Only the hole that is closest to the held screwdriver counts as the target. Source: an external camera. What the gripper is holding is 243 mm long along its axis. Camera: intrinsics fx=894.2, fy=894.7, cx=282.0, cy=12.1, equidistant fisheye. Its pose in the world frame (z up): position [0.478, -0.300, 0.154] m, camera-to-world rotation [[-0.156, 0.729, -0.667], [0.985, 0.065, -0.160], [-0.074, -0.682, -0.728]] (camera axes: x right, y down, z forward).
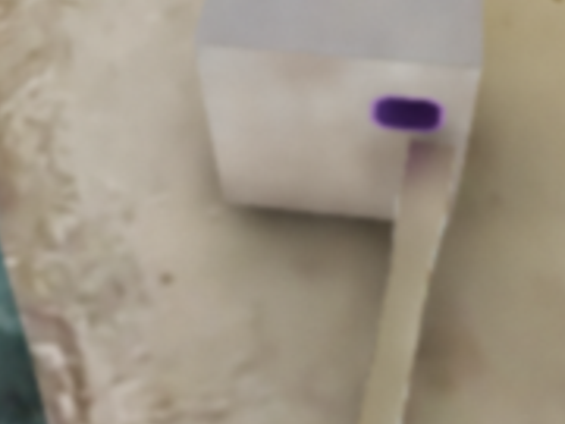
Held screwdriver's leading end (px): (432, 144)
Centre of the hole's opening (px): (407, 114)
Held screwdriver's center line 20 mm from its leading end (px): (414, 246)
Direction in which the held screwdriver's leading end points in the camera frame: [0.24, -0.69, 0.68]
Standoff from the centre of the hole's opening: 1.6 mm
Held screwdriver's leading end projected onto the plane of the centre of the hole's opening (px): (433, 136)
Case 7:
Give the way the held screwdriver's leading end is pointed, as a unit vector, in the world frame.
[-1.00, 0.08, -0.04]
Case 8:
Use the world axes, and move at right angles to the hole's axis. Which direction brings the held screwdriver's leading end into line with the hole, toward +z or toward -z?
+z
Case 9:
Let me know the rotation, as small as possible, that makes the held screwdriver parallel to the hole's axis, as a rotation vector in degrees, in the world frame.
[0, 2, 5]
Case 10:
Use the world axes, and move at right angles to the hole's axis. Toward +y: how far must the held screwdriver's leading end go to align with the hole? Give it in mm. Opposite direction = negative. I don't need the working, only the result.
-4.6
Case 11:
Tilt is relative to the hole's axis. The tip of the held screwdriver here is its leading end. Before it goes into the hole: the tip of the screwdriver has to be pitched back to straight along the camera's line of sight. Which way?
Toward the lens
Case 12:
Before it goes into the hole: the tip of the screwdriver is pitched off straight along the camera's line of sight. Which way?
Away from the lens
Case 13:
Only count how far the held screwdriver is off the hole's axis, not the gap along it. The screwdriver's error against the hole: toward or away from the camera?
Away
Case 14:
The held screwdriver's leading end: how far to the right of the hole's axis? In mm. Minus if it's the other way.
+4.6
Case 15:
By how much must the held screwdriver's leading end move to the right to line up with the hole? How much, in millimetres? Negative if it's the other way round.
-4.6
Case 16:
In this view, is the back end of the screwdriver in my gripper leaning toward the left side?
Yes
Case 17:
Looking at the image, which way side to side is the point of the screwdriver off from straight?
Right
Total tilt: 5°
